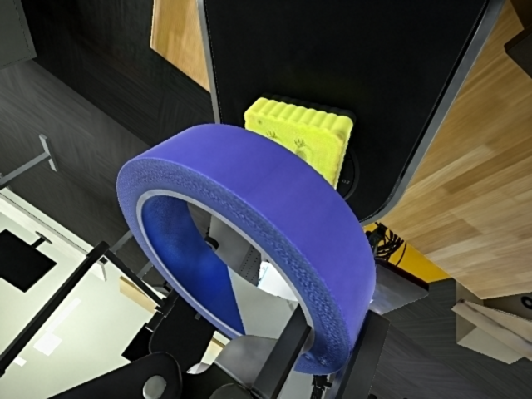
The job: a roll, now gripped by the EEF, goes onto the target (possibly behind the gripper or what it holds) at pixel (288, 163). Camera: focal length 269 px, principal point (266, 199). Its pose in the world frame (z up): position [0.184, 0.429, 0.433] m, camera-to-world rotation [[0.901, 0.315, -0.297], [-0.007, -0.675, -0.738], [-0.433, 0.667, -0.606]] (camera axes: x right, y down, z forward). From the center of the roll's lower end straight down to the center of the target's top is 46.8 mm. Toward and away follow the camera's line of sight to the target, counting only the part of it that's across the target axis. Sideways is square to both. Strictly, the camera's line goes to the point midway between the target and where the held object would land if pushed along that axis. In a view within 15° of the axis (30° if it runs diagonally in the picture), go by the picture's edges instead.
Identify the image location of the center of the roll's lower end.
(252, 238)
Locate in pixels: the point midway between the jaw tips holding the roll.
(342, 311)
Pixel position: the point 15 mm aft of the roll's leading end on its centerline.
(230, 263)
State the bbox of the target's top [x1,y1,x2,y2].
[242, 108, 347, 210]
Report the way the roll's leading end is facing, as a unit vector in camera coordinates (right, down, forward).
[0.54, -0.56, 0.63]
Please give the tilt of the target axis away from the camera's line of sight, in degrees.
43.6
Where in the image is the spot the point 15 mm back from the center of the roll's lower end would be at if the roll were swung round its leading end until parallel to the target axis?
(234, 266)
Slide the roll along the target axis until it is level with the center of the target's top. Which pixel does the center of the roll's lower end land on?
(292, 172)
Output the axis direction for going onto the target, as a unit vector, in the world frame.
[0.00, 0.00, -1.00]
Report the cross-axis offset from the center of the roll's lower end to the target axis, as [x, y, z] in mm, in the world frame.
[-2.5, 5.6, 0.0]
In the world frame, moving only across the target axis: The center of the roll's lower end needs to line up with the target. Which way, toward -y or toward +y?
+y
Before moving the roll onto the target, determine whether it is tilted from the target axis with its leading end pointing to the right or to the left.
right
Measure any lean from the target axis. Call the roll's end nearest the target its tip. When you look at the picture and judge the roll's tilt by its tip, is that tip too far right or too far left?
The tip is too far right.
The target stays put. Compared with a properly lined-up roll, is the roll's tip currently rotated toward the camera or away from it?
The tip is rotated 2.1° away from the camera.
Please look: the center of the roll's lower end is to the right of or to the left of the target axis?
right
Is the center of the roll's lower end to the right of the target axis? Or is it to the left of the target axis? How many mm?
4 mm right
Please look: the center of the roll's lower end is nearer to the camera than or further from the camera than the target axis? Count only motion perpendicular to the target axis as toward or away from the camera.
further
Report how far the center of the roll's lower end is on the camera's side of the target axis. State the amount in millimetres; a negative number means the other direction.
-4
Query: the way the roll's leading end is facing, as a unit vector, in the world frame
[0.12, -0.09, -0.99]
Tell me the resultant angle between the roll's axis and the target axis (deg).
8.6
